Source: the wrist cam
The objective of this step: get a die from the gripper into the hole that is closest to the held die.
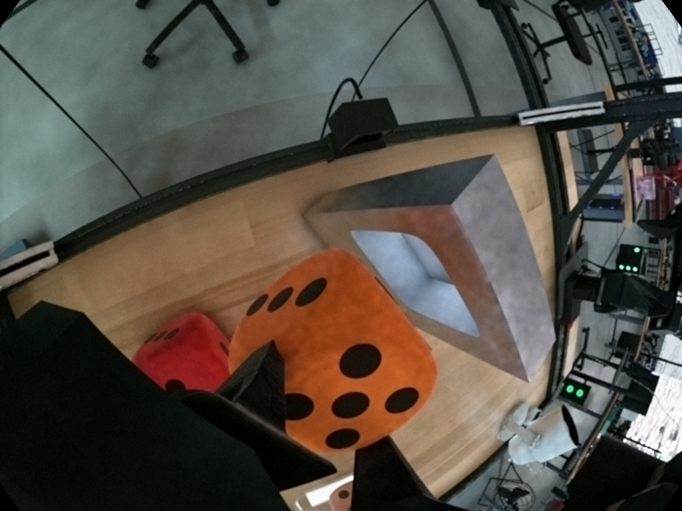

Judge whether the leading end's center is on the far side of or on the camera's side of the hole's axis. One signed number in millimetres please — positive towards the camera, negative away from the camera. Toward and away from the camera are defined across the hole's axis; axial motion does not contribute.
26
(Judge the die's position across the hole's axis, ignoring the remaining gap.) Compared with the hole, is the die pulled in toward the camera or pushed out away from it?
Pulled in
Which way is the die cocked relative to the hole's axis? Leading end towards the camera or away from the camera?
towards
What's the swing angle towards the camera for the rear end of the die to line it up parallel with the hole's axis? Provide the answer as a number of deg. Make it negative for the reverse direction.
11
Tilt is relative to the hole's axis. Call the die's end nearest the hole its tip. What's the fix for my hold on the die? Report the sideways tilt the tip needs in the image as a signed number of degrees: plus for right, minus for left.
-9°
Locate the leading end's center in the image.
(394, 303)
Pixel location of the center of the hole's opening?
(412, 282)
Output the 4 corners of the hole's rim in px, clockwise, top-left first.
(345, 229), (423, 234), (484, 341), (405, 307)
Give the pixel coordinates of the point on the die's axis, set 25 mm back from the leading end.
(356, 333)
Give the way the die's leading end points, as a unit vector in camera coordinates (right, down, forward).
[0.78, -0.62, -0.01]
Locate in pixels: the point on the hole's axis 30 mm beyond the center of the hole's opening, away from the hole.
(380, 316)
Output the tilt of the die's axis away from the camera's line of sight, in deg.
88
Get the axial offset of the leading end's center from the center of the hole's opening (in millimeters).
24
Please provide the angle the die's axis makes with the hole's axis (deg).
14
